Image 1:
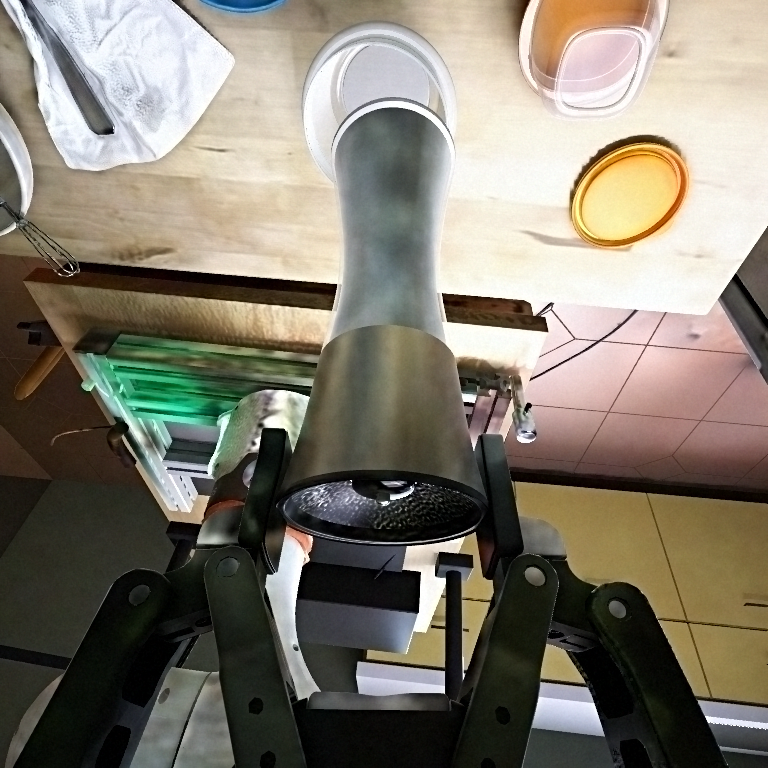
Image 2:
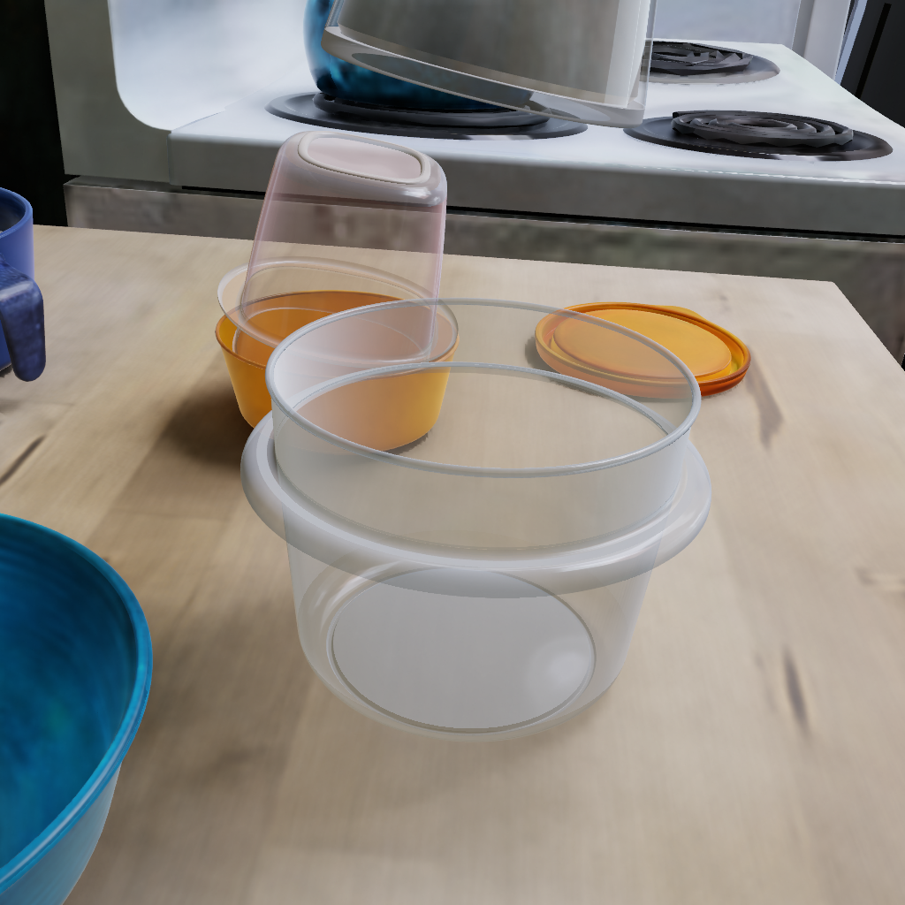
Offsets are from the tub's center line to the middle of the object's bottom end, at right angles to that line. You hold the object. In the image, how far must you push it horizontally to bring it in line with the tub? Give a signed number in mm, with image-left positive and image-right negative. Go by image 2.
-4 mm
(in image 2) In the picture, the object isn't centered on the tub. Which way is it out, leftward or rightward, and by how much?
Leftward, 4 mm
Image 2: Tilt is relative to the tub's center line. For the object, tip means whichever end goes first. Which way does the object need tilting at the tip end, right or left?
Right
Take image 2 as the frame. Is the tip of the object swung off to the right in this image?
No.
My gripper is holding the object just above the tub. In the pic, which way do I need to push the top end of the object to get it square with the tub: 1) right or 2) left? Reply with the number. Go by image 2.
2
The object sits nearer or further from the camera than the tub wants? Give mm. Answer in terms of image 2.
Further, 15 mm.
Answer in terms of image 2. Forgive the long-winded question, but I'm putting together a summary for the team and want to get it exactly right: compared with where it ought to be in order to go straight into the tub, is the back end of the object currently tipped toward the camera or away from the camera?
Away
